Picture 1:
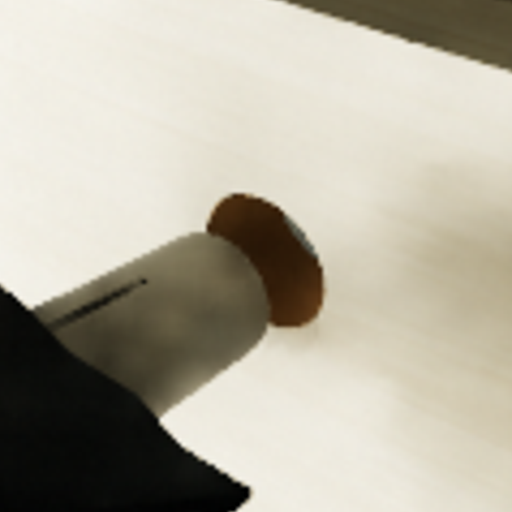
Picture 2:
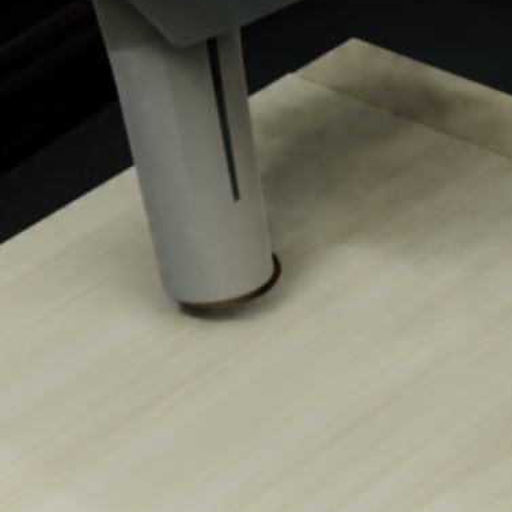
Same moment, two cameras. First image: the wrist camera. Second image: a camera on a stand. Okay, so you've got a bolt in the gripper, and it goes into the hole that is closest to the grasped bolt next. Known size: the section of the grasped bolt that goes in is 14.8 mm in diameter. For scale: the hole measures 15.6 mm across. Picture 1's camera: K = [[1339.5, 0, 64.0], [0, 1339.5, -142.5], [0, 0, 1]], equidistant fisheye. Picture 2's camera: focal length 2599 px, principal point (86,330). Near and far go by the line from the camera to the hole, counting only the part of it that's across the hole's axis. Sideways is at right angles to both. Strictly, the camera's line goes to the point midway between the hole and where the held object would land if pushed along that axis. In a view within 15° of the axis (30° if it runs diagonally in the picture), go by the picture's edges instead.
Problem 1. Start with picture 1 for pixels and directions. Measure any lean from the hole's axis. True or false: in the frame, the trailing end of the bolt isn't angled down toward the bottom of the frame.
True

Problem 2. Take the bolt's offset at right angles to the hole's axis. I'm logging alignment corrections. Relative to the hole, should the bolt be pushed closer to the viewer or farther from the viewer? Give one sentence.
It should be pushed closer to the viewer.

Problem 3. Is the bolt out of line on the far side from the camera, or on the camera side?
On the far side from the camera, 6.1 mm.

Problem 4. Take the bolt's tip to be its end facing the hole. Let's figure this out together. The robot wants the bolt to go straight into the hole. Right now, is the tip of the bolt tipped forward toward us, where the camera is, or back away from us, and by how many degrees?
Back away from us, 10 degrees.
